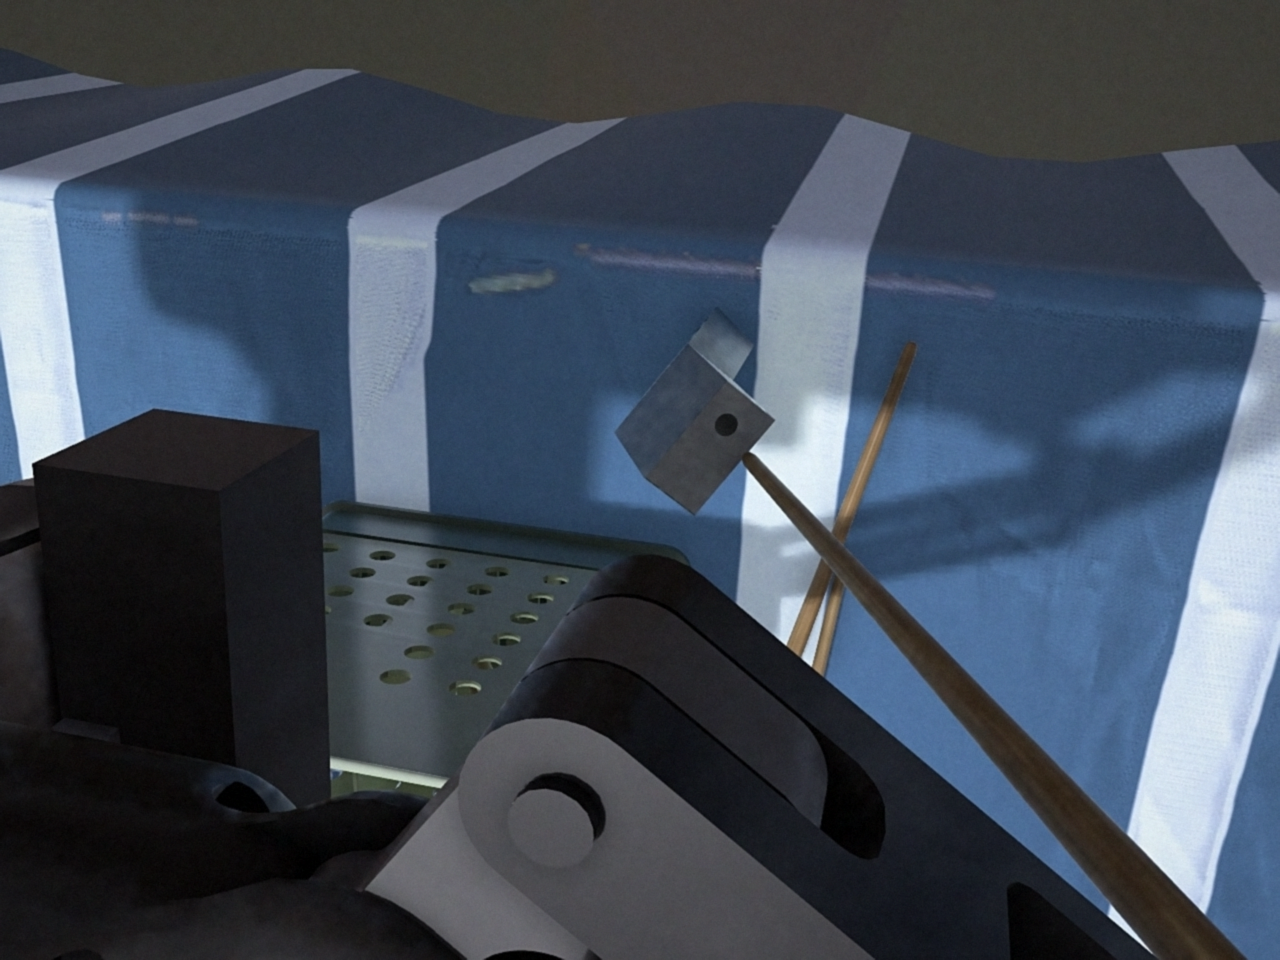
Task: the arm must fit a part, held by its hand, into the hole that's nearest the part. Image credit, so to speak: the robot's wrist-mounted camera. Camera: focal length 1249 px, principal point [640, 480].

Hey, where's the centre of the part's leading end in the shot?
[746, 456]
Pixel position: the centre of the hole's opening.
[726, 424]
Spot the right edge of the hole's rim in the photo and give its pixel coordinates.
[737, 424]
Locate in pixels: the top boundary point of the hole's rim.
[726, 413]
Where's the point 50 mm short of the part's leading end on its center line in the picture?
[816, 534]
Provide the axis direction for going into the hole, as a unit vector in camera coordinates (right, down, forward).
[-0.22, -0.34, 0.92]
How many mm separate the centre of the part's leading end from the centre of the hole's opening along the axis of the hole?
1 mm
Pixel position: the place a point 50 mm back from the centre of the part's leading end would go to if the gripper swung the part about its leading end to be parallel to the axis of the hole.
[817, 532]
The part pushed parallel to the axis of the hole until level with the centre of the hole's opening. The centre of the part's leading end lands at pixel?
[744, 454]
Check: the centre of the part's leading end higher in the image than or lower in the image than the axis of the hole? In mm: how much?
Lower, 8 mm
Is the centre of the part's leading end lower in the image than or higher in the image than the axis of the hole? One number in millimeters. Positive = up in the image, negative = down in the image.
-8
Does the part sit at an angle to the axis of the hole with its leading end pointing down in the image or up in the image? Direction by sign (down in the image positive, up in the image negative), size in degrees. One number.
0
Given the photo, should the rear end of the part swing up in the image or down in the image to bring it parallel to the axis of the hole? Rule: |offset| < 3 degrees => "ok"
ok
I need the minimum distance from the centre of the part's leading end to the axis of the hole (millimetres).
10 mm
